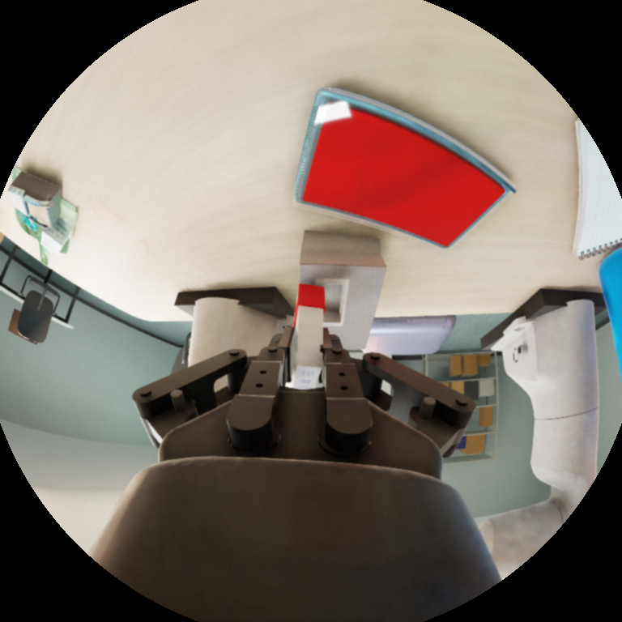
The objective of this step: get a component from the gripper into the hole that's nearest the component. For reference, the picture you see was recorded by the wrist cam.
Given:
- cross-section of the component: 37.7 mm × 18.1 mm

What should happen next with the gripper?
Roll the component 8.5° anticlockwise, as seen from its tail end. Shift the component 1.71 cm to the right and 0.39 cm further from the camera. Then guide it straight in.

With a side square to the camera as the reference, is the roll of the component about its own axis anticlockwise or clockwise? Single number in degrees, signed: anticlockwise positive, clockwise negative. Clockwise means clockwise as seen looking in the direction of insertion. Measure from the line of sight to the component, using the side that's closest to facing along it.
-7.3
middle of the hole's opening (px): (330, 304)
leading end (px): (307, 304)
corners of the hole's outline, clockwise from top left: (318, 283), (346, 283), (340, 322), (316, 322)
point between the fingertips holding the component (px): (306, 344)
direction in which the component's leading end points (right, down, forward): [0.01, -0.68, 0.73]
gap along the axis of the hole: 0.42 cm
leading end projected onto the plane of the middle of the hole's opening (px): (307, 301)
